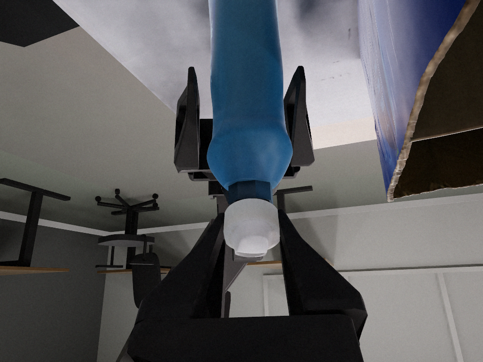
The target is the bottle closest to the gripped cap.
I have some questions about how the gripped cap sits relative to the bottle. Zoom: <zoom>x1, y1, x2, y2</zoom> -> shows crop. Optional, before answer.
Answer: <zoom>210, 180, 310, 280</zoom>
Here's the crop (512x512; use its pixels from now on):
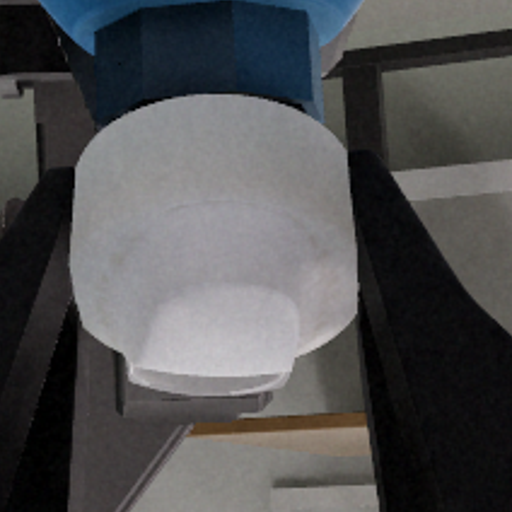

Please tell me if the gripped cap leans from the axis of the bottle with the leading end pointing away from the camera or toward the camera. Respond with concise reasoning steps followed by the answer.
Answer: If it were straight, the gripped cap would be seen about 78° from end-on
It's seen about 52° from end-on
Its tail end leans 78 - 52 = 26° toward the camera, so its leading end points away from the camera
Final answer: Away

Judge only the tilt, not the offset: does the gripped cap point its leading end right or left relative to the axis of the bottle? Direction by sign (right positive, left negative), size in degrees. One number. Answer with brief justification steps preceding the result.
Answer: Leading end at (213, 186)
20 mm back along its center line: (217, 339)
If it were straight, that would be at (222, 367)
The difference has a component of 3.3 px left
At about 9.41 px/mm, that's 3.3 / 9.41 = 0.4 mm
Its tail end leans asin(0.4 / 20) = 1° that way, so its leading end points right
Final answer: 1
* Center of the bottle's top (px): (211, 122)
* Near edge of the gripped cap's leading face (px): (210, 93)
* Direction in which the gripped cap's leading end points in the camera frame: [0.01, -0.71, 0.70]
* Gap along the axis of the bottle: 7.6 mm
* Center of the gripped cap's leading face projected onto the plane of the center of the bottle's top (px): (210, 121)
